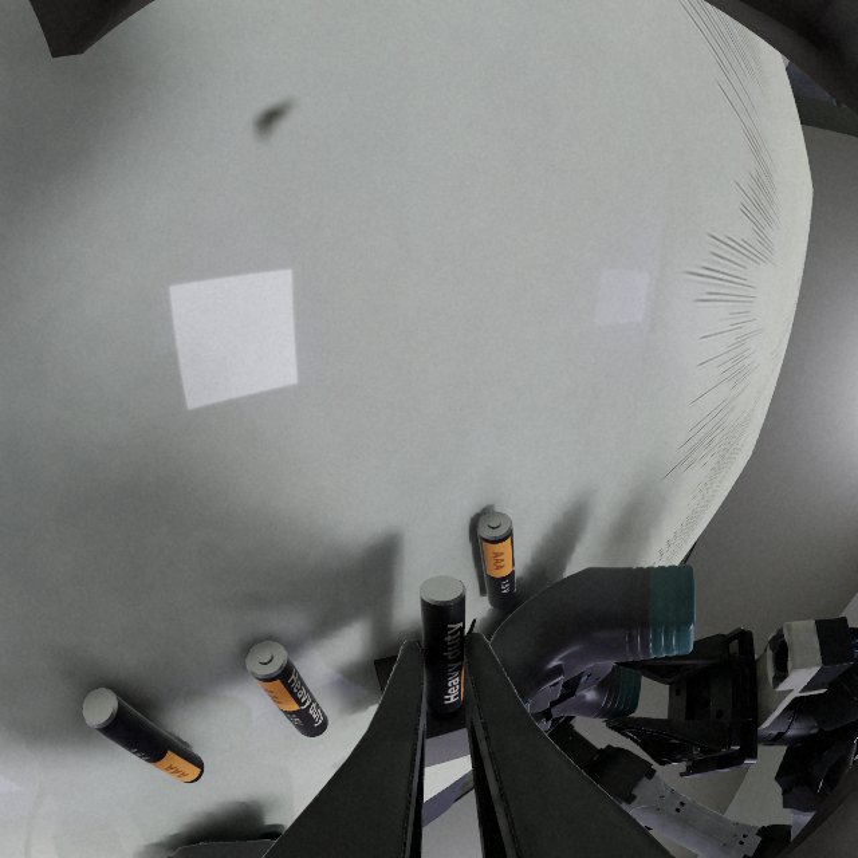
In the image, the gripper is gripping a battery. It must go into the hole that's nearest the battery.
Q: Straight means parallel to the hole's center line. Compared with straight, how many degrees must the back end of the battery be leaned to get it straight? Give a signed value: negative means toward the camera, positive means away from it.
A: -12°
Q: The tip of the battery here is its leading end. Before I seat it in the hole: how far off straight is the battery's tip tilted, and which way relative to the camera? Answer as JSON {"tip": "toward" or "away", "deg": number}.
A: {"tip": "toward", "deg": 12}
